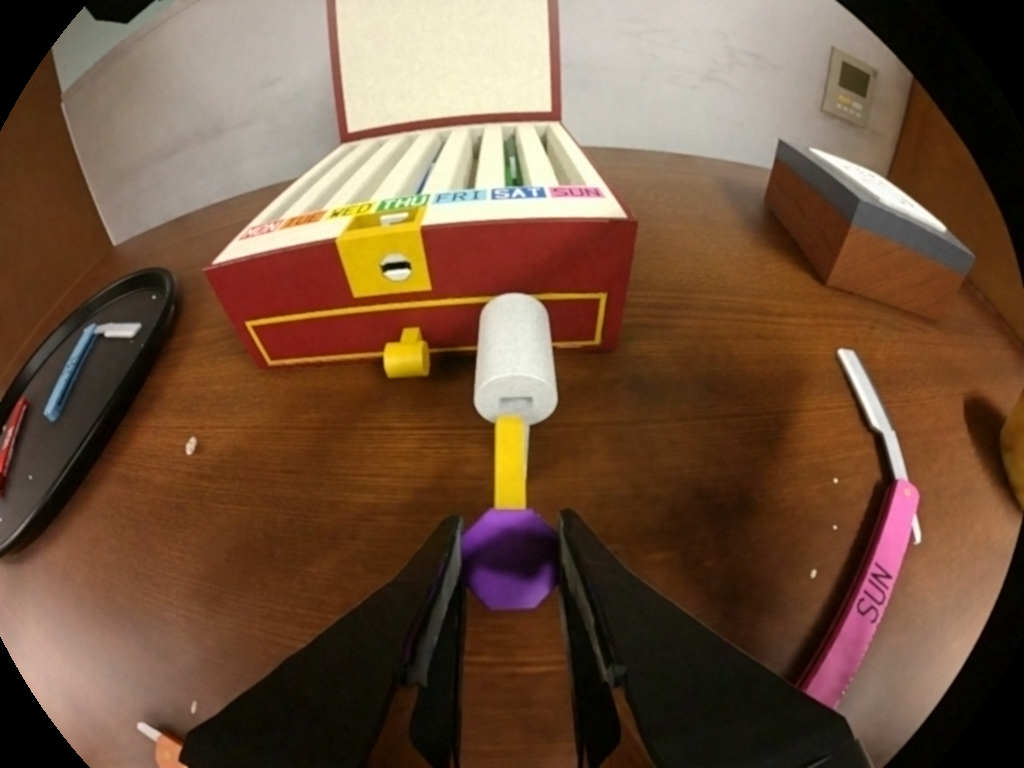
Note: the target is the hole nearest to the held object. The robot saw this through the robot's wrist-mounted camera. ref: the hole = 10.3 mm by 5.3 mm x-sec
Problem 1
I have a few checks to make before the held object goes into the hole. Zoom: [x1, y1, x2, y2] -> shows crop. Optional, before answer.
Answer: [400, 350, 560, 510]
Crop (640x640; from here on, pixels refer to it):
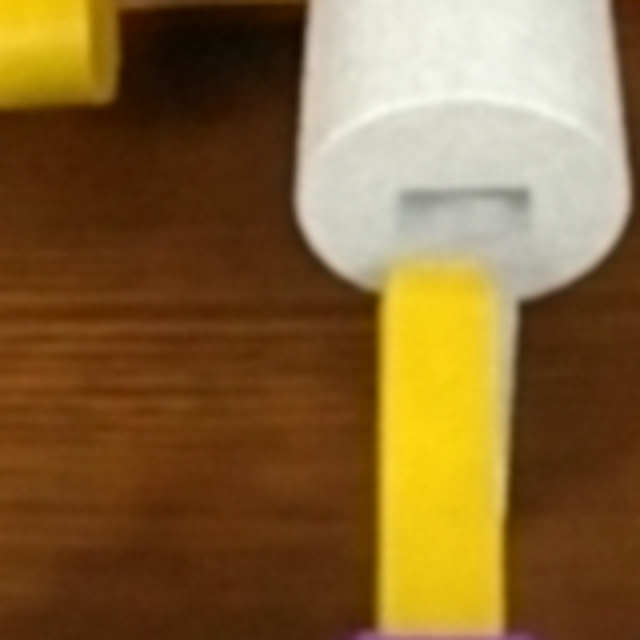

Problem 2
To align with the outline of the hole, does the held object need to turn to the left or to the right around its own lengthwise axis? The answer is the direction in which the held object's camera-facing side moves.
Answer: left

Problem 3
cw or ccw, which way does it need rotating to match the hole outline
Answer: ccw

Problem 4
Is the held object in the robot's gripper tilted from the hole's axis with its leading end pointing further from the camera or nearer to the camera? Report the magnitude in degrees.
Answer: nearer, 13.4°
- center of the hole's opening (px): (463, 211)
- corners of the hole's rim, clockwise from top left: (391, 190), (533, 186), (532, 231), (395, 235)
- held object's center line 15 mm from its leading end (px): (438, 465)
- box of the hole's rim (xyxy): [391, 186, 533, 235]
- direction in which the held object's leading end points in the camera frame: [-0.01, -0.88, 0.47]
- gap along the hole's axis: 4.9 mm
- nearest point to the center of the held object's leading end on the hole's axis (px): (464, 264)
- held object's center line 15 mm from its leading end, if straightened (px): (438, 444)
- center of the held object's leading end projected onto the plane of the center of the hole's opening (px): (437, 211)
